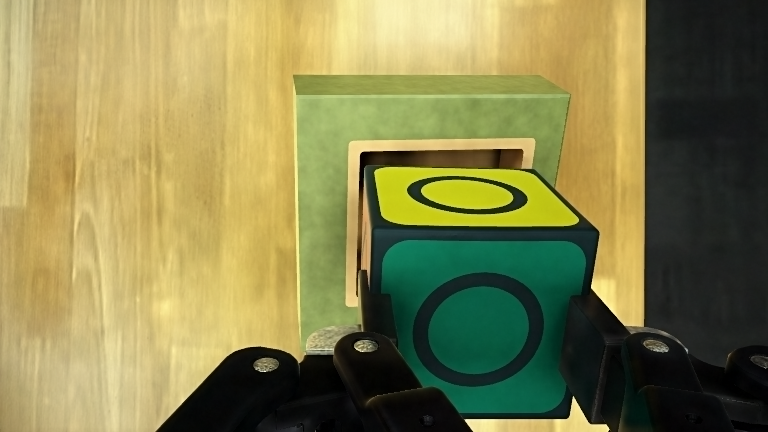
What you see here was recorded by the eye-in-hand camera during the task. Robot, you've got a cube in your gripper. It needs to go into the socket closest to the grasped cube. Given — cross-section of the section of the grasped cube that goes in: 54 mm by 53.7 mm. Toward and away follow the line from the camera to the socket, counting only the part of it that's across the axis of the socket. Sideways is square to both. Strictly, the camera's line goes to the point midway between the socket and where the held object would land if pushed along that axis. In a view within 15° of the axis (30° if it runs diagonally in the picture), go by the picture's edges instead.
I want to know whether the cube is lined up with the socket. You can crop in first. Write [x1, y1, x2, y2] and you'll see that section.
[220, 0, 640, 420]
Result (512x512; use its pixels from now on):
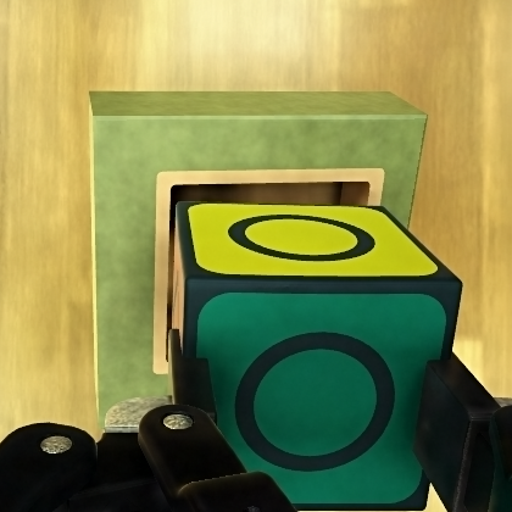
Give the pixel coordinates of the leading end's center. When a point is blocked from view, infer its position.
[274, 299]
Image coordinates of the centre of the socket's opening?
[265, 275]
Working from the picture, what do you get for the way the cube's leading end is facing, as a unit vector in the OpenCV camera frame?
[-0.06, -0.34, 0.94]
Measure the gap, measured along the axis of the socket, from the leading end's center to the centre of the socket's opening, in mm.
19 mm
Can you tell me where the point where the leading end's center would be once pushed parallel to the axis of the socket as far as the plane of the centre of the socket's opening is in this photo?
[257, 267]
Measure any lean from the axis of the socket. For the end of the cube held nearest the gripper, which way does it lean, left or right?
left
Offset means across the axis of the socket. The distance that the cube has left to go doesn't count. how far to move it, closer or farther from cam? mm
farther, 3 mm
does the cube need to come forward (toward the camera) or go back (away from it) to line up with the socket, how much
back, 3 mm
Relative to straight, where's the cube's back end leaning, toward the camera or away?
It's leaning toward the camera.
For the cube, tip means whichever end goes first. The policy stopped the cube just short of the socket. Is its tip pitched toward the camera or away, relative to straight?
Its tip is pitched away from the camera.
